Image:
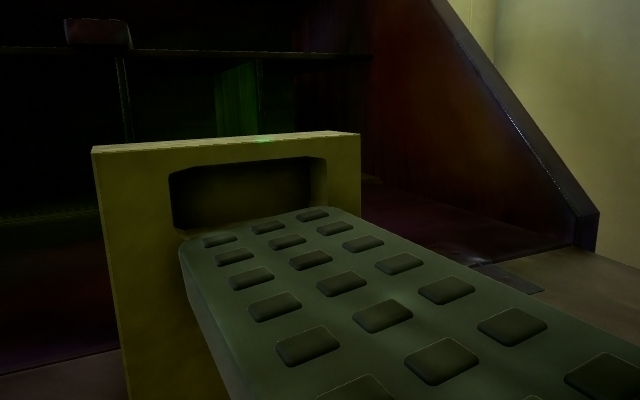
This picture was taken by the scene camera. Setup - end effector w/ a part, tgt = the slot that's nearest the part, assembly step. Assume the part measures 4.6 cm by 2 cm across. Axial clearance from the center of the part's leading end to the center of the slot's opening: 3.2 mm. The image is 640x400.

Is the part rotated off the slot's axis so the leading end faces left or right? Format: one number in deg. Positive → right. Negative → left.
0

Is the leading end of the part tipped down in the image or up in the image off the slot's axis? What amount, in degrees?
up, 1°

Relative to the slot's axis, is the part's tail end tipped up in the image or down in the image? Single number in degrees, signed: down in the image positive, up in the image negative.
+1

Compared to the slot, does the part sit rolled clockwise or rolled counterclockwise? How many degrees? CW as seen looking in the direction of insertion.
counterclockwise, 5°

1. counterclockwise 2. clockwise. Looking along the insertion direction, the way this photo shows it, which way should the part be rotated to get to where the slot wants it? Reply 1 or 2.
2

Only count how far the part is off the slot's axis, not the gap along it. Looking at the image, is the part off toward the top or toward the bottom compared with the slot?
It's off toward the bottom of the image.
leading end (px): [260, 247]
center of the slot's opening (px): [255, 196]
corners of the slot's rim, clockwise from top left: [166, 168], [326, 154], [328, 218], [175, 244]
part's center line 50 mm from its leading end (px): [348, 329]
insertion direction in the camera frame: [-0.44, -0.19, 0.87]
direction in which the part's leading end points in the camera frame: [-0.45, -0.21, 0.87]
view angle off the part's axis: 26°
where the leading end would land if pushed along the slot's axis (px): [257, 244]
